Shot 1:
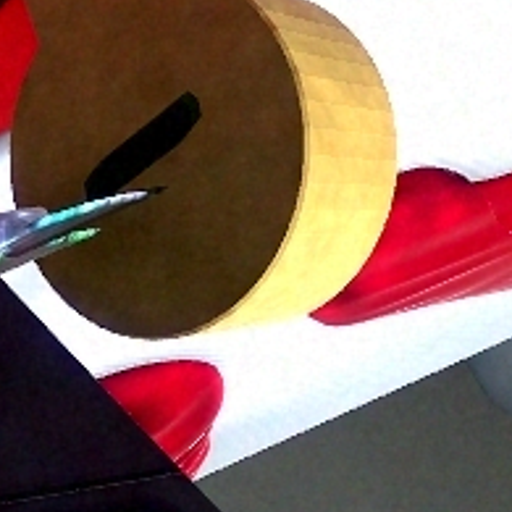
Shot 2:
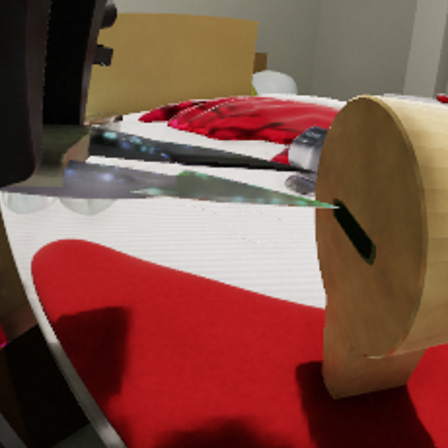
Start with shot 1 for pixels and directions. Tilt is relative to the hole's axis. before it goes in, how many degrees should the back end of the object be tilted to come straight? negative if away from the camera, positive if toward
-5°
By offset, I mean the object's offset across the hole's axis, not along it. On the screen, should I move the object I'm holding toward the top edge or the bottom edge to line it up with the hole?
top
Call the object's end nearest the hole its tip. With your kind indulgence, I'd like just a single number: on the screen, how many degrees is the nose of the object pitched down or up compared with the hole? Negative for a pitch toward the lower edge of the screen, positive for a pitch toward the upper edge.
+11°
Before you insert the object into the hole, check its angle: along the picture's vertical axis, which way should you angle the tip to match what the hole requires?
Down
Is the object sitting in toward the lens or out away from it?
in
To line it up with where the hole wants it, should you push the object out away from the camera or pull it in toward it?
Push out
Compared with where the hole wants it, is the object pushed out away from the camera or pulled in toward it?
Pulled in
